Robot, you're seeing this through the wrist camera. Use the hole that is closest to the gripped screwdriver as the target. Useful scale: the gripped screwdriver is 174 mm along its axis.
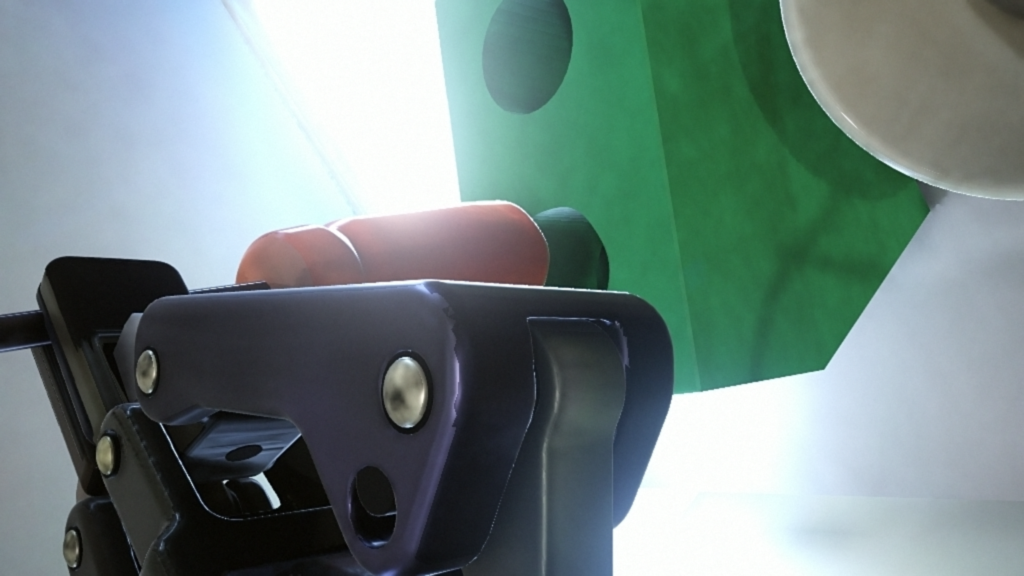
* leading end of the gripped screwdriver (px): (505, 259)
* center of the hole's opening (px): (557, 274)
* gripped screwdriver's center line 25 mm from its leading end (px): (450, 267)
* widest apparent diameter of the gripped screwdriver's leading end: 108 px
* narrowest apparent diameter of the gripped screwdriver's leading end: 90 px
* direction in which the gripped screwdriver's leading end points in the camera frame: [0.55, -0.11, 0.82]
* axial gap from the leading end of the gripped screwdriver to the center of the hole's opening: 10.7 mm
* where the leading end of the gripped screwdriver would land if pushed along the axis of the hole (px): (532, 259)

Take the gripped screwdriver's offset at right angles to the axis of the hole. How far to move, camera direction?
9.6 mm toward the camera.

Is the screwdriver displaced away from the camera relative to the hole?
Yes

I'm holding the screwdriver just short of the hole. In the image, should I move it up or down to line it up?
down

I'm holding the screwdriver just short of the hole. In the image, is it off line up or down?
up

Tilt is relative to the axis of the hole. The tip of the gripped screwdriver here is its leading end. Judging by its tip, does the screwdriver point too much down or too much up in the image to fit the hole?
up

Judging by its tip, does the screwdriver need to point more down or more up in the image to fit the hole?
down

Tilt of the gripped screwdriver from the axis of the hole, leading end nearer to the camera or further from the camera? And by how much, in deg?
12° further

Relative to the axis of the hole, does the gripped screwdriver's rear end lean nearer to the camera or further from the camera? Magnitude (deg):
12° nearer
